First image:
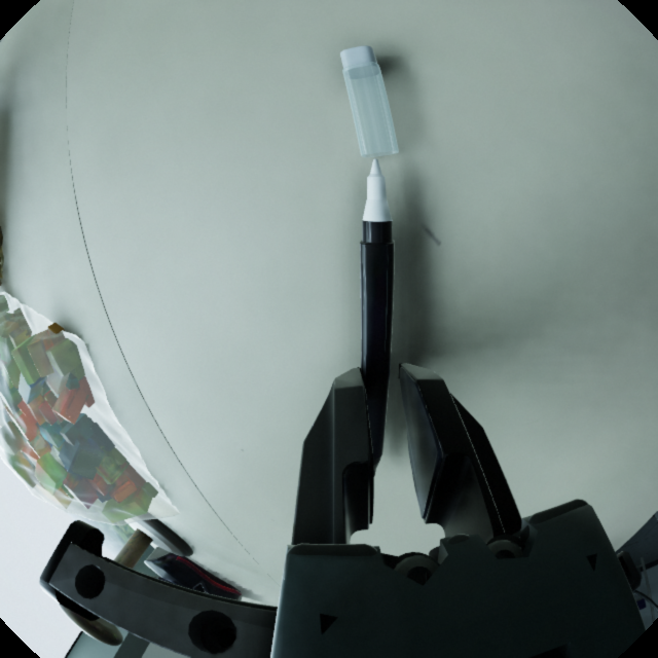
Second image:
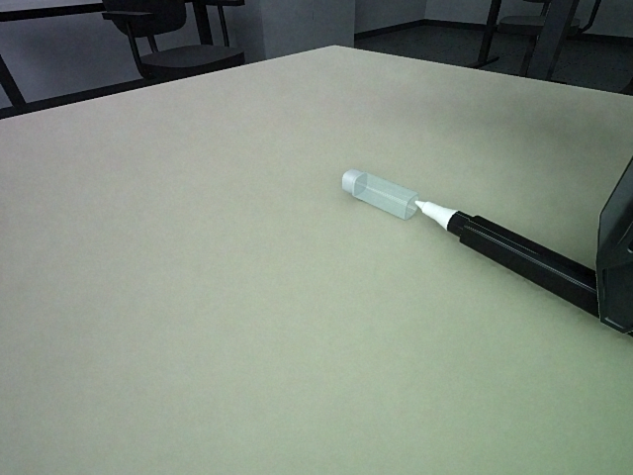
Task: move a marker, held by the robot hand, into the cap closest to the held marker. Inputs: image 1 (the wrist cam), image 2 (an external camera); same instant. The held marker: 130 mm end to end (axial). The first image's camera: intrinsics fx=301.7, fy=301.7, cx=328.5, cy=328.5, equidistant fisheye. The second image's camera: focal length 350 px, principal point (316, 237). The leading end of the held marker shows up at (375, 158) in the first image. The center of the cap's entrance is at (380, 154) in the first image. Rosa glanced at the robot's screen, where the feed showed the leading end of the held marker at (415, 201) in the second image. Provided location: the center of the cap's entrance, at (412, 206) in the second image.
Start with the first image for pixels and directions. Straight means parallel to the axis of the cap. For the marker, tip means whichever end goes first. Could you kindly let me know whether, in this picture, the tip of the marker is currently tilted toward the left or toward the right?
The tip is tilted toward the right.
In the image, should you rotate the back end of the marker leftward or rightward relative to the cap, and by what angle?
Rightward, 8°
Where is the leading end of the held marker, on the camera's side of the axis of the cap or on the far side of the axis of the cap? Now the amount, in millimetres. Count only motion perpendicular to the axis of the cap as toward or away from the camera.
camera's side, 4 mm
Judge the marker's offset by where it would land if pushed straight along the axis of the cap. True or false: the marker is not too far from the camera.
True
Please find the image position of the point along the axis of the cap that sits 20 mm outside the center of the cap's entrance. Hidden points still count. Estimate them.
(392, 221)
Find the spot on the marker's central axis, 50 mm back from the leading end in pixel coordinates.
(377, 326)
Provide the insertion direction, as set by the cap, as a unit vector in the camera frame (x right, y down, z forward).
[-0.19, -0.89, -0.41]
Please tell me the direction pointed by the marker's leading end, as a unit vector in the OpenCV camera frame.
[-0.05, -0.90, -0.44]
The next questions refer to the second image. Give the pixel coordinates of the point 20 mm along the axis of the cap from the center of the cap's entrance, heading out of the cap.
(459, 226)
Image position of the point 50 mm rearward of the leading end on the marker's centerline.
(547, 269)
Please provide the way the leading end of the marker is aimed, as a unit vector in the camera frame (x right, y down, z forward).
[-0.62, -0.47, 0.63]
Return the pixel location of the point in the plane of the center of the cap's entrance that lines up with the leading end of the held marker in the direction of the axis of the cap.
(412, 200)
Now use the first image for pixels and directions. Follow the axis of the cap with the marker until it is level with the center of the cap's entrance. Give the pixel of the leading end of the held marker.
(374, 153)
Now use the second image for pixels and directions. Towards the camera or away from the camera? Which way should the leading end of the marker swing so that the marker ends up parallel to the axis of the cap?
towards
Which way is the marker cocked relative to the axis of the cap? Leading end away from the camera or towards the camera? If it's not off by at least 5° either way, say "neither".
away
